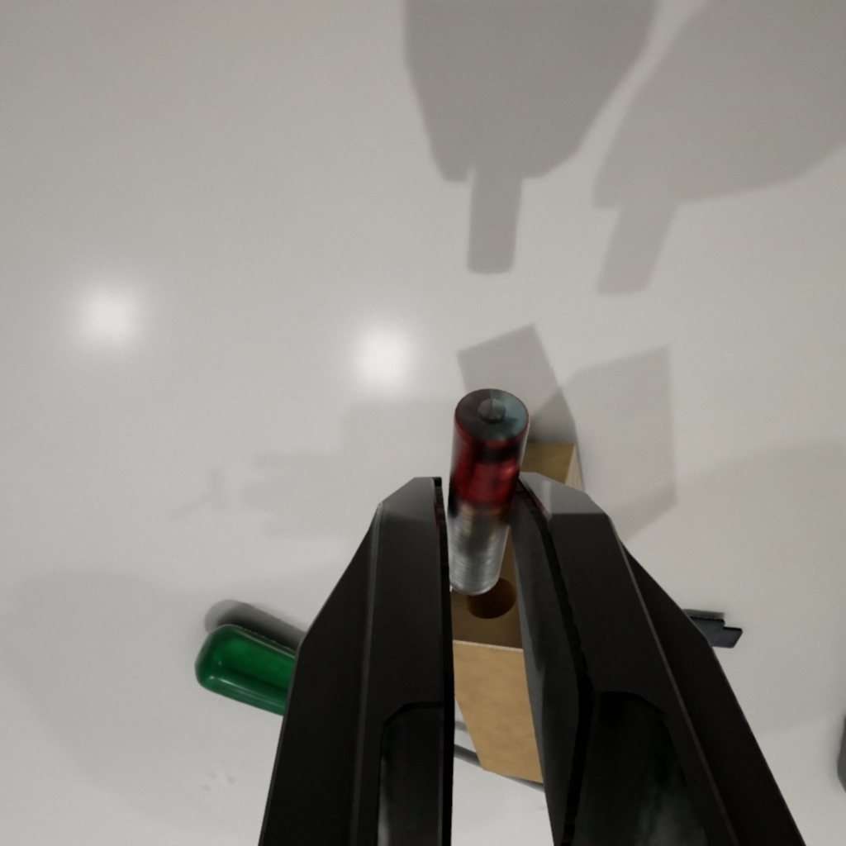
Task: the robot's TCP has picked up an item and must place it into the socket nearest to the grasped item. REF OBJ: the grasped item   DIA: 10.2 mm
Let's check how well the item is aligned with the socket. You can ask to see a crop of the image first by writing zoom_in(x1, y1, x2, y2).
zoom_in(250, 290, 710, 750)
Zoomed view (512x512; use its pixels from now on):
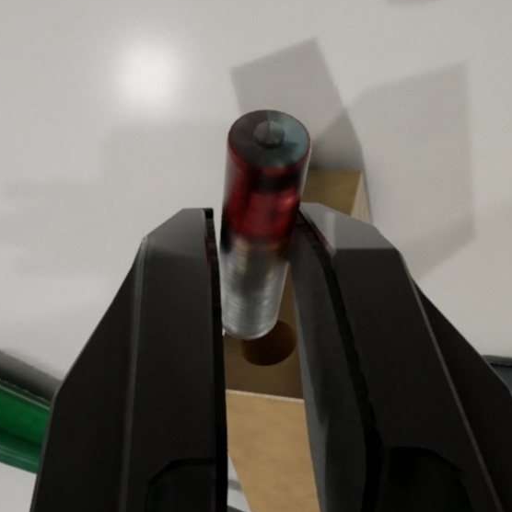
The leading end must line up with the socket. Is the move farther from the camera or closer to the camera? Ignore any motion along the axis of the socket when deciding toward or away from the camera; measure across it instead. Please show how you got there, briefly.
Leading end at (245, 313), socket at (267, 342)
Gap along the axis ≈ 17.7 mm
Pushed straight in, it lands at (266, 380)
Its miss has a component of 36.9 px closer to the camera
Scale that way ≈ 4.38 px/mm
Offset = 36.9 / 4.38 = 8.4 mm
Answer: farther
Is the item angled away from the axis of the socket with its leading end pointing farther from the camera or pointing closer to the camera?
farther
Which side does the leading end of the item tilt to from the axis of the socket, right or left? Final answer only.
left
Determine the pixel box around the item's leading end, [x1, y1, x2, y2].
[214, 285, 277, 342]
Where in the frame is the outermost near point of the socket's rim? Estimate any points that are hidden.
(274, 364)
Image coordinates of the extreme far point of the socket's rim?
(261, 321)
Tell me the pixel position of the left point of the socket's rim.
(239, 350)
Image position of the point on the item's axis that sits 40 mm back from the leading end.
(267, 155)
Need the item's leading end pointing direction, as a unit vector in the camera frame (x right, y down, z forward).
[-0.01, 0.66, 0.75]
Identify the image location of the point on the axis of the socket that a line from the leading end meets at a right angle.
(248, 275)
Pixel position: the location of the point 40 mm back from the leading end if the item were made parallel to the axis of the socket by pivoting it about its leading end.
(184, 112)
